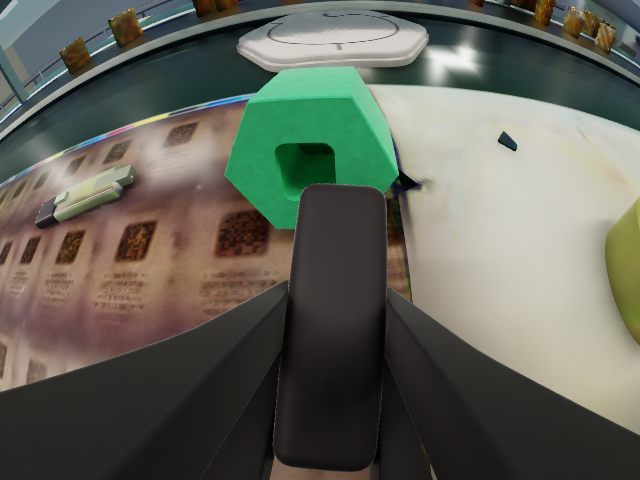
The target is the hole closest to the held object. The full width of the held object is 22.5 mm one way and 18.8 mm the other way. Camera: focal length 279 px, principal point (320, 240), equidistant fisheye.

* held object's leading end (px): (342, 203)
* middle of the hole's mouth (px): (306, 173)
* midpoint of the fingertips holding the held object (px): (336, 307)
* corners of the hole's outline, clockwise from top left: (272, 144), (334, 142), (336, 201), (283, 200)
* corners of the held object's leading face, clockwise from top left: (304, 177), (383, 181), (372, 224), (311, 220)
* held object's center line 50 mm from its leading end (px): (326, 423)
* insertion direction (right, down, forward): [0.12, -0.72, 0.68]
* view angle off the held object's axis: 60°
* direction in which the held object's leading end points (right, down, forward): [0.08, -0.92, 0.38]
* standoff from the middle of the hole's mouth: 25.0 mm
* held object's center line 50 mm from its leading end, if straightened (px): (316, 432)
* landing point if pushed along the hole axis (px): (347, 153)
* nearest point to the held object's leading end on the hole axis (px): (291, 224)
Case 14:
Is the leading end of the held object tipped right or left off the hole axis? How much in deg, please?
left, 5°
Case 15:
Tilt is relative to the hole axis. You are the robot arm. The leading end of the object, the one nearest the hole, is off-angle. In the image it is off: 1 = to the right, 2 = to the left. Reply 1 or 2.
2
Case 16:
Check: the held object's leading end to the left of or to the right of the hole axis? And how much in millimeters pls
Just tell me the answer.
right, 11.7 mm
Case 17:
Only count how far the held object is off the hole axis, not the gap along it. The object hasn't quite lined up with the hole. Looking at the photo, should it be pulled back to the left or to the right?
It should be pulled back to the left.
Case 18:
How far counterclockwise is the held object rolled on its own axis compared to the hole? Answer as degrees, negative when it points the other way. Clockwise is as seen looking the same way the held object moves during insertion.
-4
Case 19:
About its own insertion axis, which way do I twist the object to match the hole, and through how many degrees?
Counterclockwise, through 4 degrees.
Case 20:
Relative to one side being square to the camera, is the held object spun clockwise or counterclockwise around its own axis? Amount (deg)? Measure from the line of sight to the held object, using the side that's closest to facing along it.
0°
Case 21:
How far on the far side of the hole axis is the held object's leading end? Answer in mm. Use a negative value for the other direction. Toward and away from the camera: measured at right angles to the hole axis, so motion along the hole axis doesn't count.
-10.6
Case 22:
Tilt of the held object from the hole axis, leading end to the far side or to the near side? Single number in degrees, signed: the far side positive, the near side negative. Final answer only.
-21
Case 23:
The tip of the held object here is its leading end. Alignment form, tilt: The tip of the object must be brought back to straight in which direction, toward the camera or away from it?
The tip must be brought back 21° away from the camera.
